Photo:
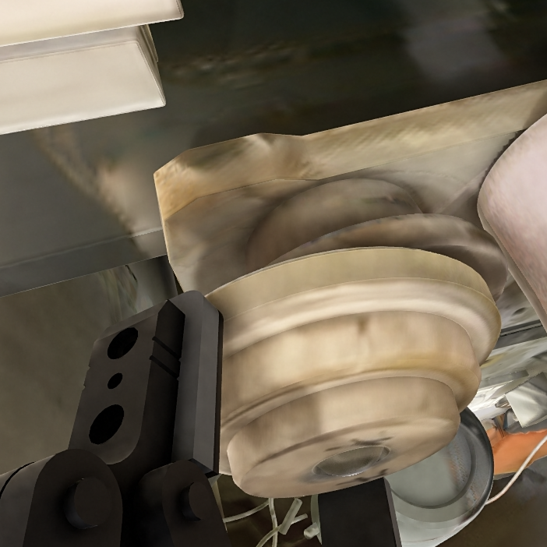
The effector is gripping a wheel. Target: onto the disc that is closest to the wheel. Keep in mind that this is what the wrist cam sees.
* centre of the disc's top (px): (365, 336)
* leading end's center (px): (323, 350)
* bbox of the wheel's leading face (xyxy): [143, 242, 486, 418]
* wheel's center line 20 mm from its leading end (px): (340, 417)
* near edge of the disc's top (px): (347, 263)
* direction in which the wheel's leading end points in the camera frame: [-0.24, -0.82, 0.51]
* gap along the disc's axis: 5.1 mm
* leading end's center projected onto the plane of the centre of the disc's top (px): (318, 334)
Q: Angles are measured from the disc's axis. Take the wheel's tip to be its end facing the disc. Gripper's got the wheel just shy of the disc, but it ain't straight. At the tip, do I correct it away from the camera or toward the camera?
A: Toward
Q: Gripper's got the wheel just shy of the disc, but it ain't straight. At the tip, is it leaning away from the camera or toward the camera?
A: Away
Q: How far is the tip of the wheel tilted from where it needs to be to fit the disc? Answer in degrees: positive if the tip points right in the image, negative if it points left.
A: +3°
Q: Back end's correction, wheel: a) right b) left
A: a
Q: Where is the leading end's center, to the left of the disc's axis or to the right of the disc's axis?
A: left
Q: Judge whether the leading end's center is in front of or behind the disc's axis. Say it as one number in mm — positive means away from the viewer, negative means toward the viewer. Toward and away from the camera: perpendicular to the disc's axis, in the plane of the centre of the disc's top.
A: -13.9
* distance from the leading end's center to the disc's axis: 19.1 mm
